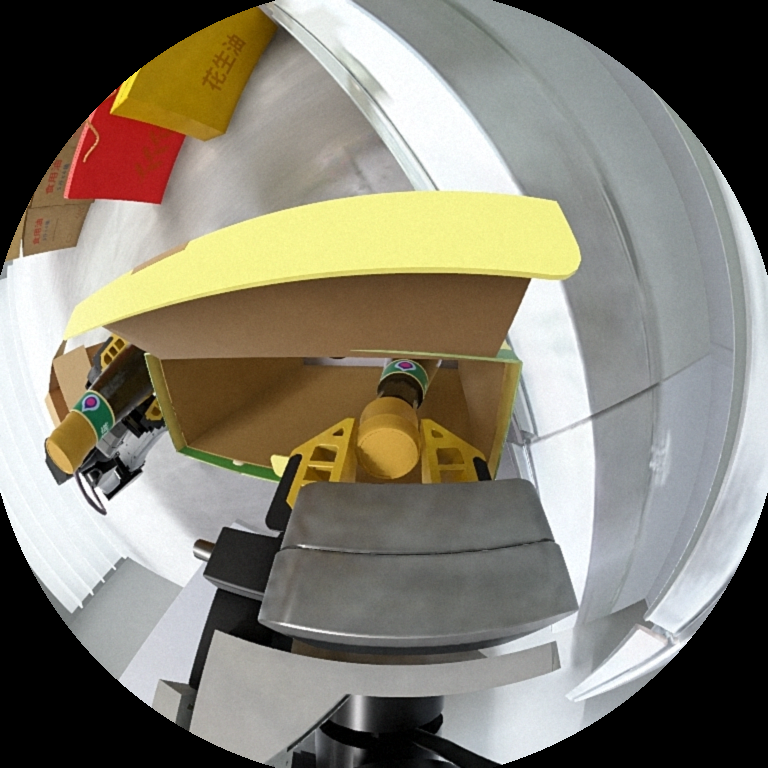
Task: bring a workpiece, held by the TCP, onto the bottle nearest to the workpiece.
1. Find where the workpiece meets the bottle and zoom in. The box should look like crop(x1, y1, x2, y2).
crop(330, 370, 440, 480)
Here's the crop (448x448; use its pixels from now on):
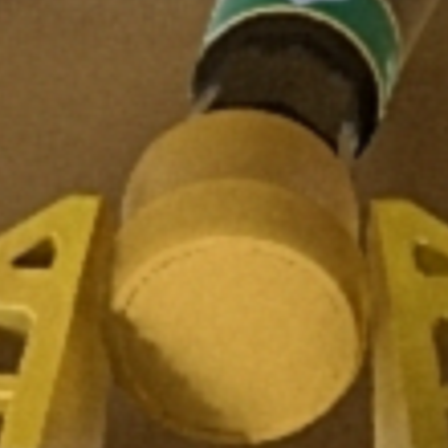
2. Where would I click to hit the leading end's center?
(240, 216)
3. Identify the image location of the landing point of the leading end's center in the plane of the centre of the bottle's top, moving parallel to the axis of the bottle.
(254, 177)
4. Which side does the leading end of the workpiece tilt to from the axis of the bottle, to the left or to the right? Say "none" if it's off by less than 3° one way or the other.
left
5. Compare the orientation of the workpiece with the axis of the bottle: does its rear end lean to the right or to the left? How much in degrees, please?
7° right
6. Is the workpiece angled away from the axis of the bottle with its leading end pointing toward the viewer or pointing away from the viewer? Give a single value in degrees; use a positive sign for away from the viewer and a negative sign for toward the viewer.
5
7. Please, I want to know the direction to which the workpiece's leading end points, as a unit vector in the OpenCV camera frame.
[0.05, -0.32, 0.95]
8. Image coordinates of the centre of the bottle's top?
(256, 179)
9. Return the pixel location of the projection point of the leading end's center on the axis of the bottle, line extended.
(241, 219)
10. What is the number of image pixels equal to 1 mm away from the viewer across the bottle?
5.7
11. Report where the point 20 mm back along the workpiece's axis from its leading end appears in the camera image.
(235, 286)
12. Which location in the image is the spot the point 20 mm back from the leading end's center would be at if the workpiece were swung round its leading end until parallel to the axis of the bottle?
(212, 291)
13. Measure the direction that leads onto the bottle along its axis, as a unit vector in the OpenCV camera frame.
[0.20, -0.36, 0.91]
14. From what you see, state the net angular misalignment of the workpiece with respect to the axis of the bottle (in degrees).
9
